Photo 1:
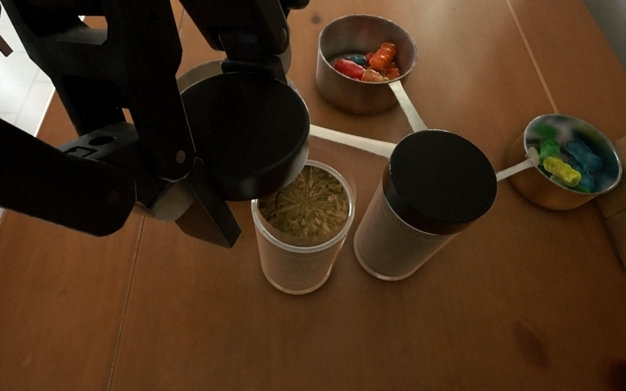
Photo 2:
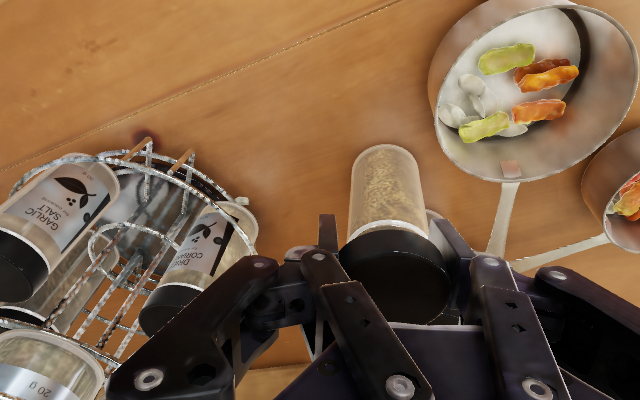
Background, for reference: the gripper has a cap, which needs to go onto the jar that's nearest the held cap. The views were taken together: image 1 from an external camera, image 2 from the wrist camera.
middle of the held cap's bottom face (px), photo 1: (242,145)
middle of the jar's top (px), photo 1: (303,201)
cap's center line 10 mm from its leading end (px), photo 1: (238,124)
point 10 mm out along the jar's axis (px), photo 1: (305,189)
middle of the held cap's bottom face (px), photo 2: (387,272)
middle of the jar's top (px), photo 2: (388,255)
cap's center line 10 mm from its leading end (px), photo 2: (389,291)
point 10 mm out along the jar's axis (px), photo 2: (389,270)
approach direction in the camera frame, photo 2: [0.11, -0.60, 0.79]
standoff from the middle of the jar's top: 32 mm
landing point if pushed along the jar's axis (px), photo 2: (384,220)
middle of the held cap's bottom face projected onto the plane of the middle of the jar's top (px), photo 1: (250,190)
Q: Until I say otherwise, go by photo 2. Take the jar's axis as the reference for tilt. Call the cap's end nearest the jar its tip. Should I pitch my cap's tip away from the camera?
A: No.
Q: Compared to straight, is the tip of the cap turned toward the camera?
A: No
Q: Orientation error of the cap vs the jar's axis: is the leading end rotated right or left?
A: left
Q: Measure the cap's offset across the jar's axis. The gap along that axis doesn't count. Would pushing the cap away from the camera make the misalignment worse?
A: No
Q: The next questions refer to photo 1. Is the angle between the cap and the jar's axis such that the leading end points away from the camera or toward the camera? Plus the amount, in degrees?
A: toward, 4.6 degrees
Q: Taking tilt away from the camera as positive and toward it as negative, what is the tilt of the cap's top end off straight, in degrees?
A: +4.6°
